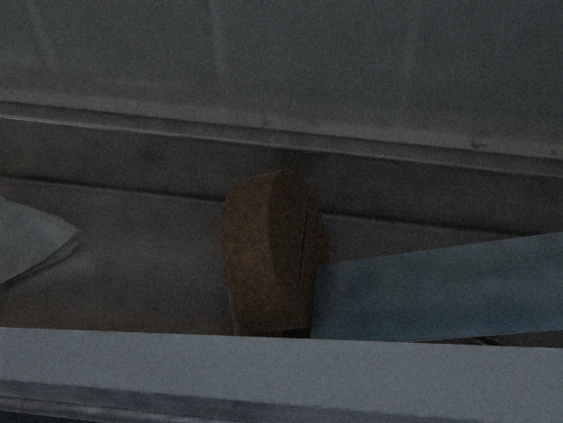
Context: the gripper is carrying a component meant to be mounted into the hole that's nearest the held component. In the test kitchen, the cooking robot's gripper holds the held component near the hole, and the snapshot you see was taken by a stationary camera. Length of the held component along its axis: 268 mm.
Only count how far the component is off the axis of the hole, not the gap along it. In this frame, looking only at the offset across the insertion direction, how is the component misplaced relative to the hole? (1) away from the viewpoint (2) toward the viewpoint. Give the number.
1
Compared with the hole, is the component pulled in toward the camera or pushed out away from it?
Pushed out
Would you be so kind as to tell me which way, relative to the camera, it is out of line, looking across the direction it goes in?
Away from the camera
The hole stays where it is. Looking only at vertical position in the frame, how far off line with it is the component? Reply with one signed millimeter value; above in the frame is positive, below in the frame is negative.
-30 mm
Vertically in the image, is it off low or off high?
Low
